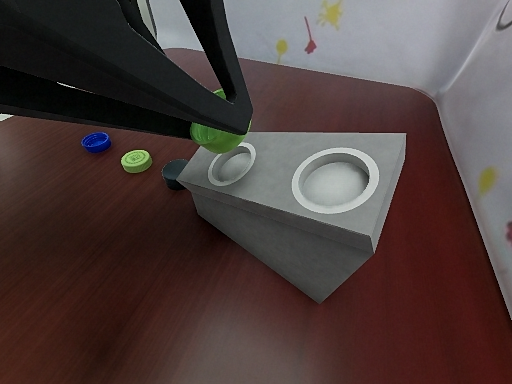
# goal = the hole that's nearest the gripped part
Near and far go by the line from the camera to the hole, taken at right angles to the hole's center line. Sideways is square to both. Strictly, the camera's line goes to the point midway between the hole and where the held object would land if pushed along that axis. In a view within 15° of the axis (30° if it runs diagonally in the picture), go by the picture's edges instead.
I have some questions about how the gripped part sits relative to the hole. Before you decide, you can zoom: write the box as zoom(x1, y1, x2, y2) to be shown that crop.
zoom(160, 50, 370, 260)
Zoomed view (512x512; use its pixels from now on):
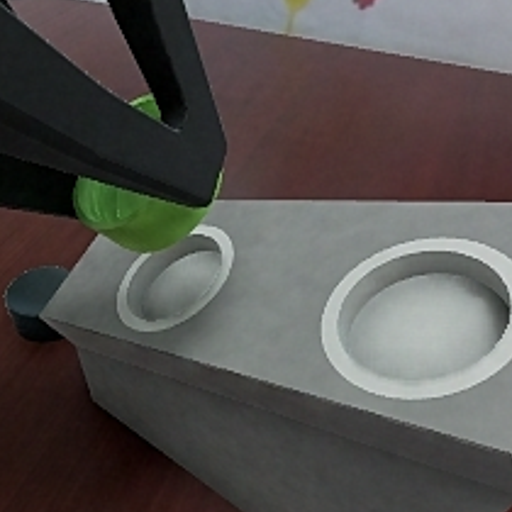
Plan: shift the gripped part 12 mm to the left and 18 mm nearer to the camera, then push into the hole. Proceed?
No. That move goes the wrong way. Swing the gripped part's rear end 12° to the right and 9° further from the camera, pivoting on its leading end. Move the gripped part 12 mm to the left and 18 mm further from the camera. Then slide it straight in.
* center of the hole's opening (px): (172, 275)
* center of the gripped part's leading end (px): (167, 194)
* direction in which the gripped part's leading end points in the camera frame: [0.54, 0.30, 0.78]
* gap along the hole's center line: 29 mm
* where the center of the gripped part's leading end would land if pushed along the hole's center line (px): (231, 279)
